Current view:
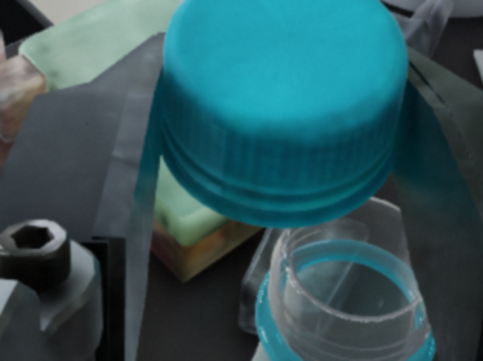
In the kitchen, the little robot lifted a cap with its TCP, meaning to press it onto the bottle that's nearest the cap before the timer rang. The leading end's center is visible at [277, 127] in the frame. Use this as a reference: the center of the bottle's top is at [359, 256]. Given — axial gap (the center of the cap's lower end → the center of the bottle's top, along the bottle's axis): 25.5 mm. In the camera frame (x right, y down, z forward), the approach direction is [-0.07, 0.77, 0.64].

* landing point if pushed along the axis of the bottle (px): [264, 245]
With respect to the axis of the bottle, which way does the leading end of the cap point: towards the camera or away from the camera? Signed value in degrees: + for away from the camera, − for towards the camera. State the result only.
5
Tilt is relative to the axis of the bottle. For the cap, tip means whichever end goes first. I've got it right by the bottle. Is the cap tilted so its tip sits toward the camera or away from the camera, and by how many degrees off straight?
Tip away from the camera, 5°
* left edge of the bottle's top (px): [279, 241]
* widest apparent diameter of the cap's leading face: 242 px
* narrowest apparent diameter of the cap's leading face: 187 px
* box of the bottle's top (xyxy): [280, 194, 439, 327]
